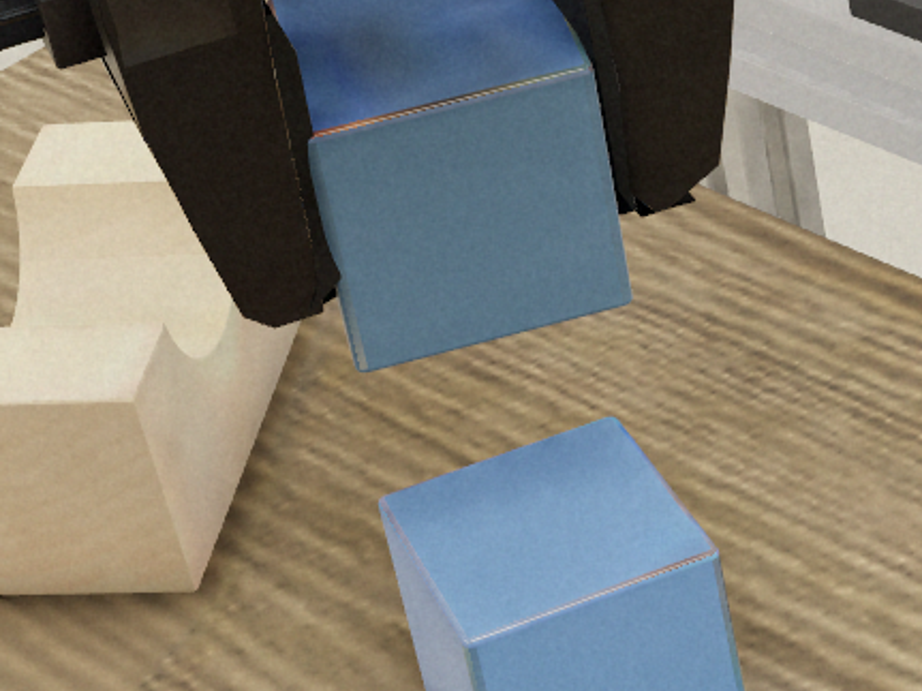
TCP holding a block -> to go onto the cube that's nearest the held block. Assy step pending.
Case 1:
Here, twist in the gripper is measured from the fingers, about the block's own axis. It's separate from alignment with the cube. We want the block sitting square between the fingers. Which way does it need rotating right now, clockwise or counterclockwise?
It needs rotating counterclockwise, by 7°.
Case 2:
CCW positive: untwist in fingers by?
+7°
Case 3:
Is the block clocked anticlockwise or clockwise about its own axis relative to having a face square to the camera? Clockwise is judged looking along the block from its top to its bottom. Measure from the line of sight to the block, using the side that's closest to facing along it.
Anticlockwise
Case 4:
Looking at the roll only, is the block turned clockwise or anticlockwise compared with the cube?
Clockwise
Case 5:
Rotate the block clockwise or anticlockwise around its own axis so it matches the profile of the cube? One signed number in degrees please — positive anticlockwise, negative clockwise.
8
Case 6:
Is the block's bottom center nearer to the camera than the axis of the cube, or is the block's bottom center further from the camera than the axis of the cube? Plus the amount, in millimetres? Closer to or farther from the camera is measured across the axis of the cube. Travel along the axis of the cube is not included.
11 mm further
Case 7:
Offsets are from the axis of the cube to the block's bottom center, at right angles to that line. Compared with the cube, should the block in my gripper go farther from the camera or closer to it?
It should go closer to the camera.
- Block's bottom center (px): (470, 268)
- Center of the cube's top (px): (544, 522)
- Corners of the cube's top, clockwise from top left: (372, 495), (619, 407), (721, 550), (463, 647)
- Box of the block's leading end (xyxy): [311, 164, 637, 378]
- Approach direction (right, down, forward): [0.13, 0.78, 0.61]
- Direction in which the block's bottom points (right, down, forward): [0.11, 0.77, 0.62]
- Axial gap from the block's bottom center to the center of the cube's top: 27 mm
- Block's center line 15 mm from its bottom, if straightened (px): (443, 149)
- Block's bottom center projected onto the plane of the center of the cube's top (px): (515, 467)
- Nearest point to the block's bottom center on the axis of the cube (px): (499, 321)
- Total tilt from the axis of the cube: 1°
